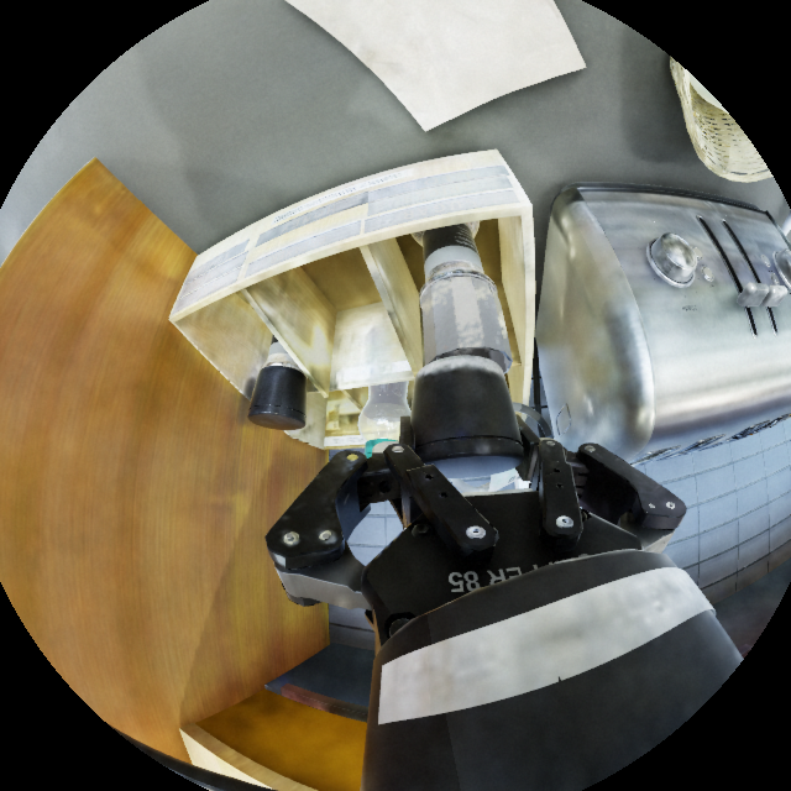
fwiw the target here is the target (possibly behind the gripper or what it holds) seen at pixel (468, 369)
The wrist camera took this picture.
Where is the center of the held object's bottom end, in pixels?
[459, 378]
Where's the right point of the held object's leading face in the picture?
[503, 374]
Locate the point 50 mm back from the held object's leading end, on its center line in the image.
[465, 466]
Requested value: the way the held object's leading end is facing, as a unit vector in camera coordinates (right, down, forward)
[0.02, -0.91, 0.42]
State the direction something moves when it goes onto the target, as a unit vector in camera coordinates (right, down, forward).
[0.00, -0.93, 0.37]
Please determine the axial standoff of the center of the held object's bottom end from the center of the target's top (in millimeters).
3.5 mm
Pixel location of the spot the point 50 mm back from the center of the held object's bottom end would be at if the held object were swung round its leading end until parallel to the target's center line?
[465, 467]
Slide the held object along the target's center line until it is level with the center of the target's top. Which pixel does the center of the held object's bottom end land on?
[458, 372]
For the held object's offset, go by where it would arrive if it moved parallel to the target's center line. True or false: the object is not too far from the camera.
False
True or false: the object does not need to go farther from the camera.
True
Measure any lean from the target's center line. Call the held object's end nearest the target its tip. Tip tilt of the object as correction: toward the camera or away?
As correction, the tip should be tilted 3° toward the camera.
